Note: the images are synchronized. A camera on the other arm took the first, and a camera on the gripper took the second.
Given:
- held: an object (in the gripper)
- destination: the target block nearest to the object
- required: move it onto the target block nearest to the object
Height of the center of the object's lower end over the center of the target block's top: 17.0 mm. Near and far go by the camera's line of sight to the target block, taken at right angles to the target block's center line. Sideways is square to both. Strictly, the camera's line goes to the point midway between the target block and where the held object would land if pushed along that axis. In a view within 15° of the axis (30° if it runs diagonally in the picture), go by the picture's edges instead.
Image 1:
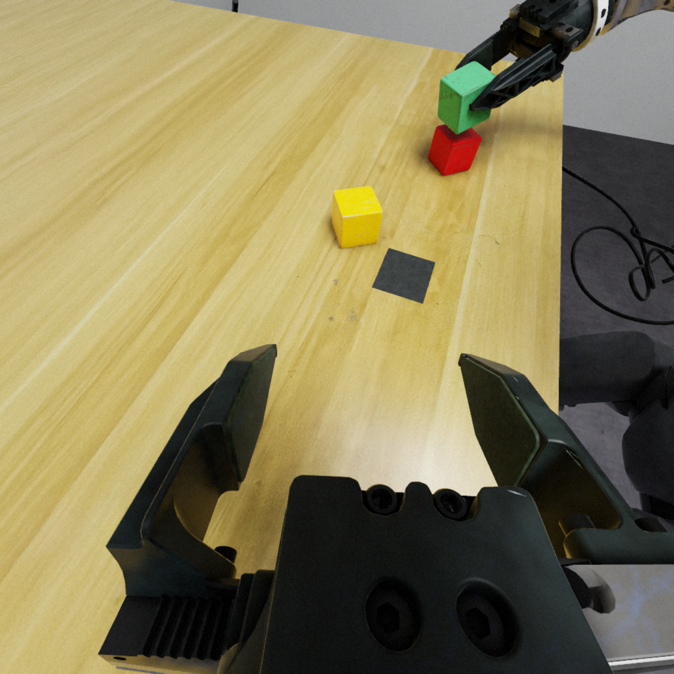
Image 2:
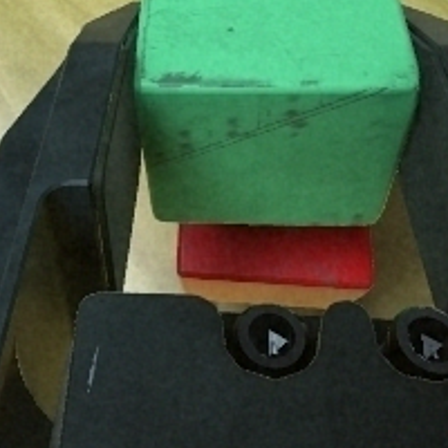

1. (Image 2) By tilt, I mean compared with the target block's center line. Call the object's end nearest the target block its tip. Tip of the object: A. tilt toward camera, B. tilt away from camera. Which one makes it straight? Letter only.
B
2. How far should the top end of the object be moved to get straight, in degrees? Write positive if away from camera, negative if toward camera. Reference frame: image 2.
-15°
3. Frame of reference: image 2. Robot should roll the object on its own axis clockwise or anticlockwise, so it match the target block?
clockwise
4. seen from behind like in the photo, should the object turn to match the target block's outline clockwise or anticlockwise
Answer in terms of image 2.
clockwise
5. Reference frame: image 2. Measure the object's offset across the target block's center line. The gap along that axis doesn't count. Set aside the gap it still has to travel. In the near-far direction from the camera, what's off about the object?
It's too far from the camera.
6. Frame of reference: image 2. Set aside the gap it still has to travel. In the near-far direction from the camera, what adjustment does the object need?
Move it nearer the camera.
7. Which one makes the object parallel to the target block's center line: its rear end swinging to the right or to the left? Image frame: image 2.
right
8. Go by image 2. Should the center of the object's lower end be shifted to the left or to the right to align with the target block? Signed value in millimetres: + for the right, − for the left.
4.8
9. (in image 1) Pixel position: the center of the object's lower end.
(462, 117)
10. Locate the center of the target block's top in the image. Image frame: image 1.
(459, 131)
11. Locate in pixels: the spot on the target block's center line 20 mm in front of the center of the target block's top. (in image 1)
(465, 112)
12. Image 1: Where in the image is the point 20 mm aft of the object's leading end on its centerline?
(465, 98)
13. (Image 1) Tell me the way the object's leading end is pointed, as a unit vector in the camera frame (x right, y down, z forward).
[0.22, 0.38, 0.90]
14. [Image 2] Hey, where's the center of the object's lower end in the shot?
(259, 132)
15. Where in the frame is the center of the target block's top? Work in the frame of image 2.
(273, 183)
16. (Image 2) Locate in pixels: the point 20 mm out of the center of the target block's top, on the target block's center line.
(280, 155)
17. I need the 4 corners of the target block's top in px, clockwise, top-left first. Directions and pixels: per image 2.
(184, 92), (362, 99), (377, 289), (174, 276)
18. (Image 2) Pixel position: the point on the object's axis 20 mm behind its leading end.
(262, 68)
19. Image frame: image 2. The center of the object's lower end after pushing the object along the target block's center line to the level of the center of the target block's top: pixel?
(255, 158)
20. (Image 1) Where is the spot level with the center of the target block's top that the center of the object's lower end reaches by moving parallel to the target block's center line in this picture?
(457, 134)
